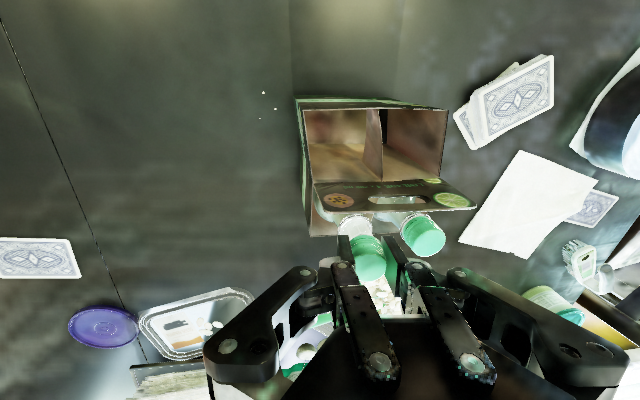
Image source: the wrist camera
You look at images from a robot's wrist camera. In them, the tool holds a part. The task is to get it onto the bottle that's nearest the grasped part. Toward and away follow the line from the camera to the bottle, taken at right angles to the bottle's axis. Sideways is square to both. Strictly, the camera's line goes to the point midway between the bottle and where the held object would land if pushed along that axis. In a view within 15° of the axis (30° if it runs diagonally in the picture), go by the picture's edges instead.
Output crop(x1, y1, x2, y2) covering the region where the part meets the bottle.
crop(330, 210, 430, 310)
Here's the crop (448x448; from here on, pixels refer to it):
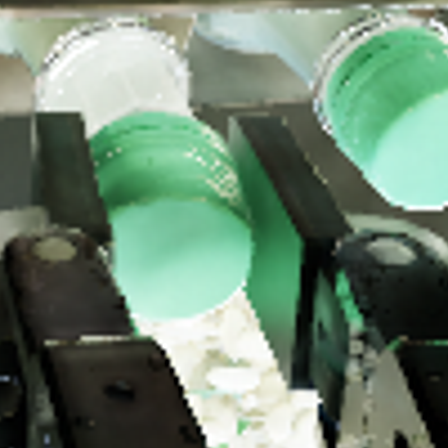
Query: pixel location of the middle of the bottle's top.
[141, 153]
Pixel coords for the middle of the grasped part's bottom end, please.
[150, 176]
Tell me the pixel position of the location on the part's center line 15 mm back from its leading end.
[165, 246]
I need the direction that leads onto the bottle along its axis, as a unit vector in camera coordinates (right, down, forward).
[-0.16, -0.46, 0.87]
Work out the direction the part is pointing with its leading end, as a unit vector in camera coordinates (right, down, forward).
[0.01, -0.49, 0.87]
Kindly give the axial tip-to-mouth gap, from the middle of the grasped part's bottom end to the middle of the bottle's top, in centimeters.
0.3 cm
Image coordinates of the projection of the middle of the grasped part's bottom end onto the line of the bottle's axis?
[148, 167]
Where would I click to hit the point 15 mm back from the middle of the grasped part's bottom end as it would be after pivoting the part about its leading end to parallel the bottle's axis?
[183, 243]
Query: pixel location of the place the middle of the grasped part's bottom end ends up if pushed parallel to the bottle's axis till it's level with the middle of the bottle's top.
[143, 162]
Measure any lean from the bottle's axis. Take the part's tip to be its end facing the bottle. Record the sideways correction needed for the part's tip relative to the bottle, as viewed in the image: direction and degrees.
Left, 9°
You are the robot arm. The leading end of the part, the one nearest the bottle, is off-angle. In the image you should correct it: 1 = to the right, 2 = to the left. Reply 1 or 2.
2
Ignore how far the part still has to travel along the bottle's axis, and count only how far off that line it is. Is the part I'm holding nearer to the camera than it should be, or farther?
It's farther than it should be.
